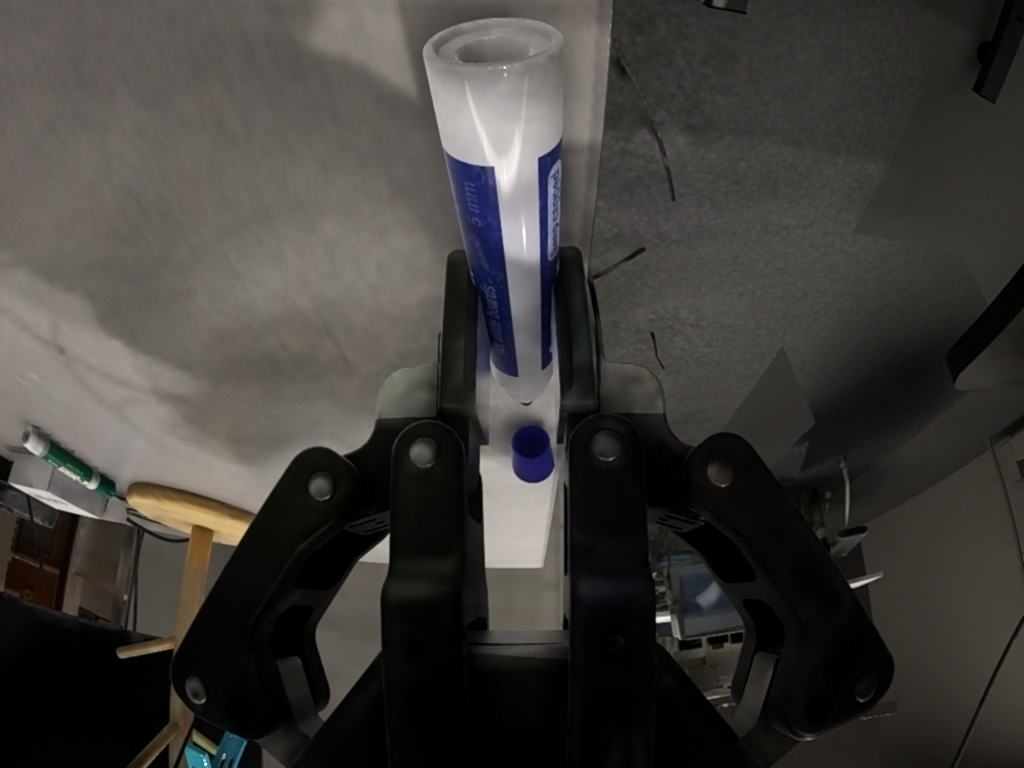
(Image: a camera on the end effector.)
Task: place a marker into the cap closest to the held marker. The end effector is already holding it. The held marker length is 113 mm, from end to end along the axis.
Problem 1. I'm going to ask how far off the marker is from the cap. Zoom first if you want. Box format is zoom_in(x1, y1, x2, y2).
zoom_in(390, 310, 610, 530)
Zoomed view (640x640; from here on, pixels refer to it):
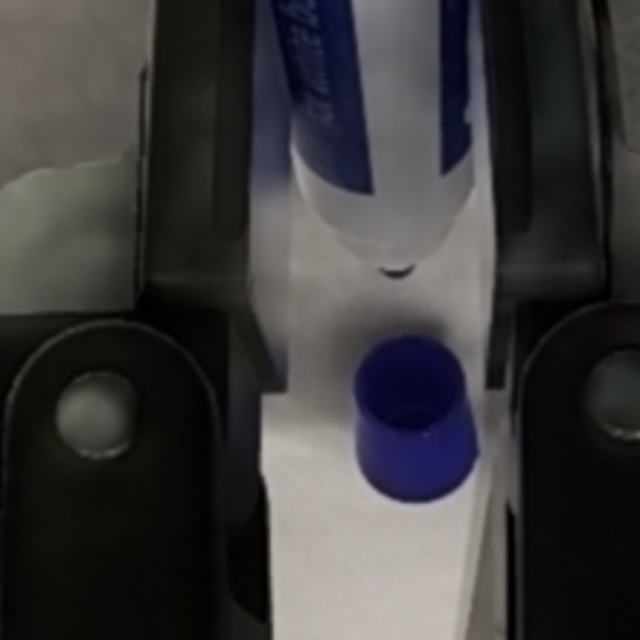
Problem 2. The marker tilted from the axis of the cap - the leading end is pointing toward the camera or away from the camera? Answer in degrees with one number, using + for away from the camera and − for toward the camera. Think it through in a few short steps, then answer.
If it were straight, the marker would be seen about 29° from end-on
It's seen about 23° from end-on
Its tail end leans 29 - 23 = 6° toward the camera, so its leading end points away from the camera
=> 6
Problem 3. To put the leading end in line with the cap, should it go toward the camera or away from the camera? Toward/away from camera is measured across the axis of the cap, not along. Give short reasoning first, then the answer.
Leading end at (398, 268), cap at (409, 384)
Gap along the axis ≈ 38.2 mm
Pushed straight in, it lands at (413, 405)
Its miss has a component of 21.4 px toward the camera
Scale that way ≈ 6.71 px/mm
Offset = 21.4 / 6.71 = 3.2 mm
=> Away
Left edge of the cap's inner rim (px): (360, 390)
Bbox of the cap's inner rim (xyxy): [360, 341, 459, 429]
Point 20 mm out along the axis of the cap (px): (402, 318)
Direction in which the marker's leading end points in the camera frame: [0.06, 0.43, 0.90]
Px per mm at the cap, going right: 7.3
